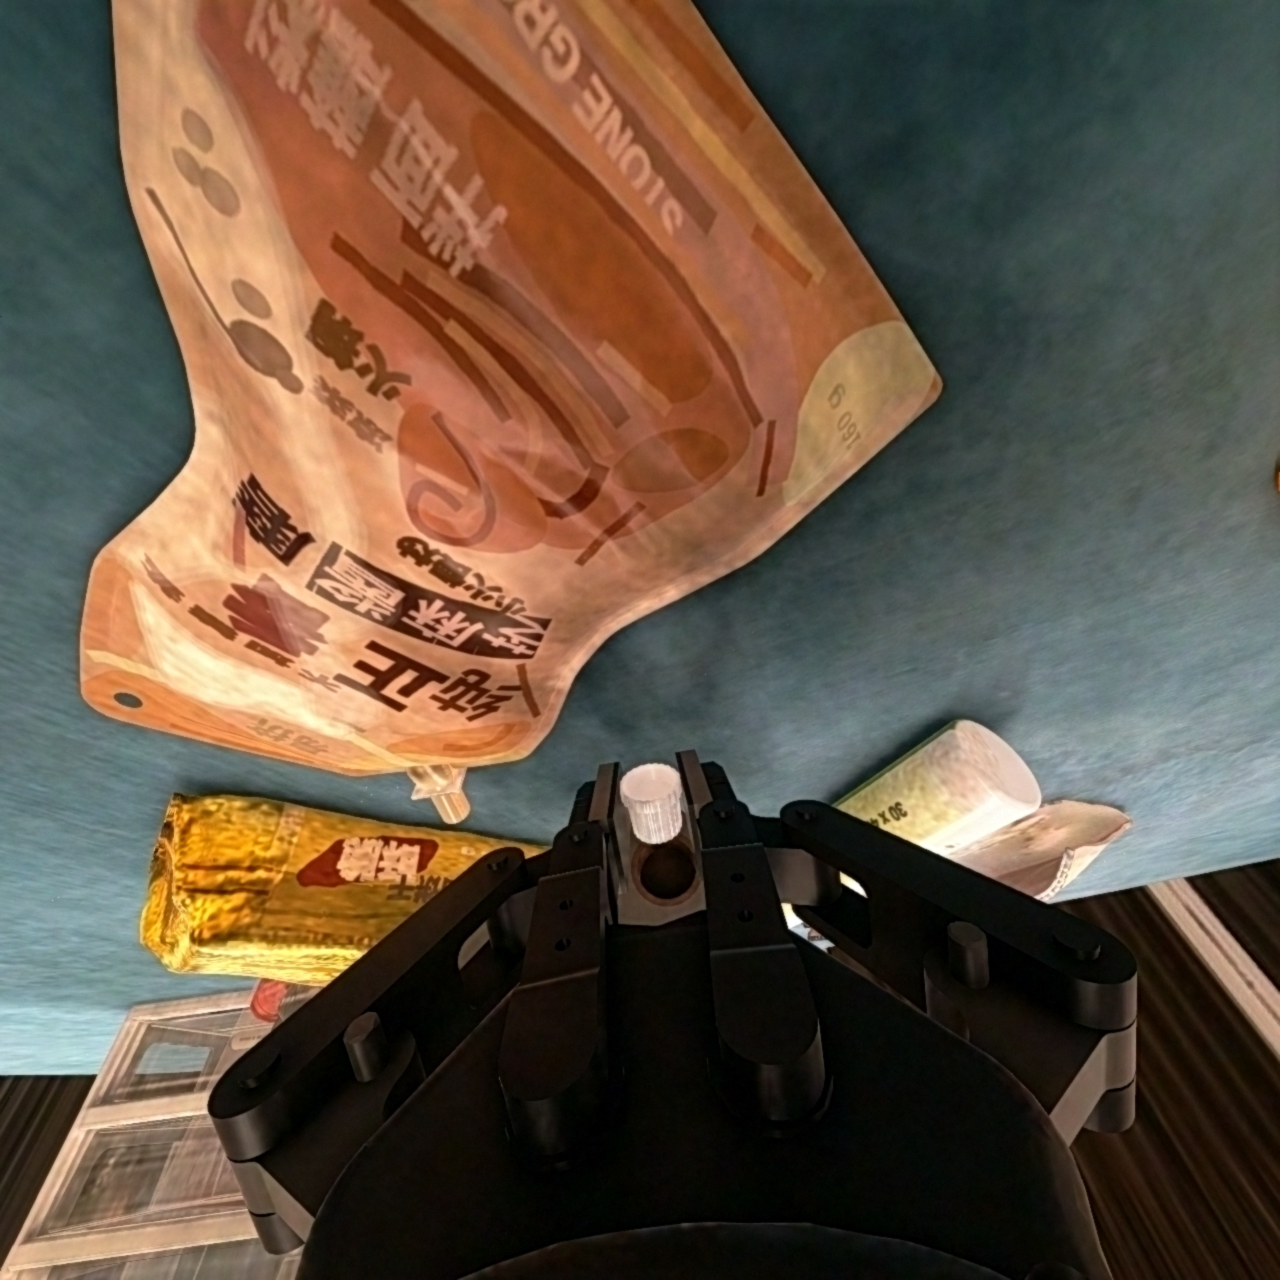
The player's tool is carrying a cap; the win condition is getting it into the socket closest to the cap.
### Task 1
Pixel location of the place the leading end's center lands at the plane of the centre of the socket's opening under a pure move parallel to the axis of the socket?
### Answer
(663, 857)

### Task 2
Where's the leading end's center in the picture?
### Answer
(657, 826)

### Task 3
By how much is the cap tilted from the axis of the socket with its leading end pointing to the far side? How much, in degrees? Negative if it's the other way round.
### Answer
-26

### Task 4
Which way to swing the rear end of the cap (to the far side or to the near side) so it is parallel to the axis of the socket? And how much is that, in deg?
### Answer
26° to the near side

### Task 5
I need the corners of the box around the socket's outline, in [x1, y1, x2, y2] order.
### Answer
[637, 837, 696, 898]

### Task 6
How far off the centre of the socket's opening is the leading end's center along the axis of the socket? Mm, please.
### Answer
28.2 mm

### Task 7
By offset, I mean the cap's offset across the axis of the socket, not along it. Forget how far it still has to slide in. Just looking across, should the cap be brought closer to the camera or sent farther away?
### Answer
closer

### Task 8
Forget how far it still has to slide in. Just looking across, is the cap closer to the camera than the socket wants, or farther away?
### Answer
farther away

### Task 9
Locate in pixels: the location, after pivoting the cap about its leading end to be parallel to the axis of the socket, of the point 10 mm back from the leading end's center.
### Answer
(655, 813)

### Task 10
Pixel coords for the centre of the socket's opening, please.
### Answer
(666, 866)

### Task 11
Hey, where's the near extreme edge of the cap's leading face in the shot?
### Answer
(661, 844)

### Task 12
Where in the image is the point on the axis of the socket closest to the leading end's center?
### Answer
(661, 836)

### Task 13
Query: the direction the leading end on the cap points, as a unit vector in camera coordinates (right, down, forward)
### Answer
[0.16, 0.92, 0.35]
